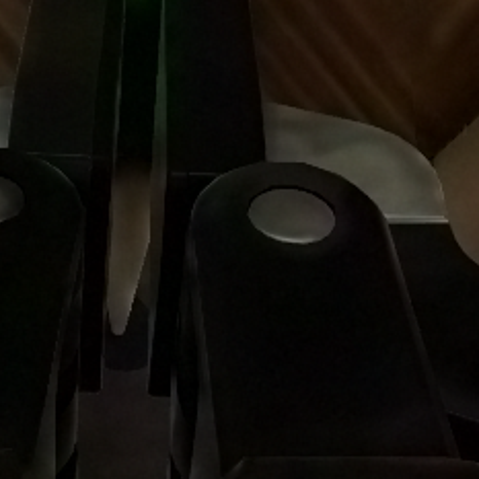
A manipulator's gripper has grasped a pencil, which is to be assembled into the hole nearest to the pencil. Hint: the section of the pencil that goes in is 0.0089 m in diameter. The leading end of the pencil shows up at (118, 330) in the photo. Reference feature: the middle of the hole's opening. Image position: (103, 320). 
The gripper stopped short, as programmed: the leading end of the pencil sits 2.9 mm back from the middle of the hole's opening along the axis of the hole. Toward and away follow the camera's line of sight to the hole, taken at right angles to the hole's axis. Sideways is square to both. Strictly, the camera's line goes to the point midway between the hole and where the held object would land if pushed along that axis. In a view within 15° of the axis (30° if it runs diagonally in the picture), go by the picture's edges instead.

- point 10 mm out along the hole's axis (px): (145, 255)
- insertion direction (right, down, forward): [-0.43, 0.73, 0.52]
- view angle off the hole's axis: 51°
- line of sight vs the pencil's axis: 46°
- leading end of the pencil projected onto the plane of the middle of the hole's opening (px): (106, 348)
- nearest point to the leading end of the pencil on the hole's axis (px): (115, 302)
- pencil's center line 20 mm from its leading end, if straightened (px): (210, 191)
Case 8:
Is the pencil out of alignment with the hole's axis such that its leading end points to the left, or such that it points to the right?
right
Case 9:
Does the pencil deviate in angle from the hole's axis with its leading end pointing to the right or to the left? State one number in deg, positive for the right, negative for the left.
22
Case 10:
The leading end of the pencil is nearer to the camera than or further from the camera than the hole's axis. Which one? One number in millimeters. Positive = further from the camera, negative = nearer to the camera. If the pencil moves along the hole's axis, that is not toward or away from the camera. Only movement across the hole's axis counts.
-4
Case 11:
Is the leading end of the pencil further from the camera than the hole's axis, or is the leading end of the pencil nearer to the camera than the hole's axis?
nearer
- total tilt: 23°
